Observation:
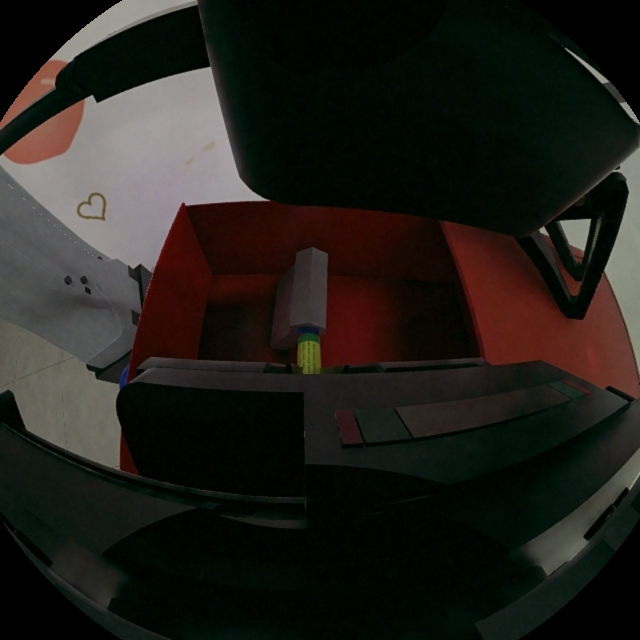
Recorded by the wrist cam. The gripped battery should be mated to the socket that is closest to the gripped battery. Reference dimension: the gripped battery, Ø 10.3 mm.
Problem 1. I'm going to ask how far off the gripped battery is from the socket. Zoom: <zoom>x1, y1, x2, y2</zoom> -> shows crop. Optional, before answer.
<zoom>270, 290, 370, 390</zoom>
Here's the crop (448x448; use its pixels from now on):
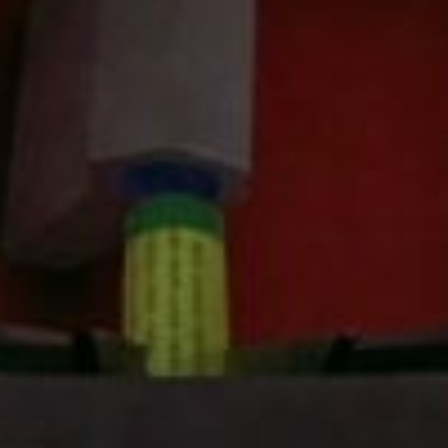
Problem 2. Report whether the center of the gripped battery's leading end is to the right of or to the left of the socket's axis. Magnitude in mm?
right, 1 mm
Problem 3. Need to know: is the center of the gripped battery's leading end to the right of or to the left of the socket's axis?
right
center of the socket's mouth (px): [168, 183]
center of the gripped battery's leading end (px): [174, 208]
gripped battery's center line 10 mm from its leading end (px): [175, 293]
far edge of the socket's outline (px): [167, 203]
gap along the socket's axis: 2 mm
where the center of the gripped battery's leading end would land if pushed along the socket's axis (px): [175, 190]
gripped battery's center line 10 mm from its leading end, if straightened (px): [169, 299]
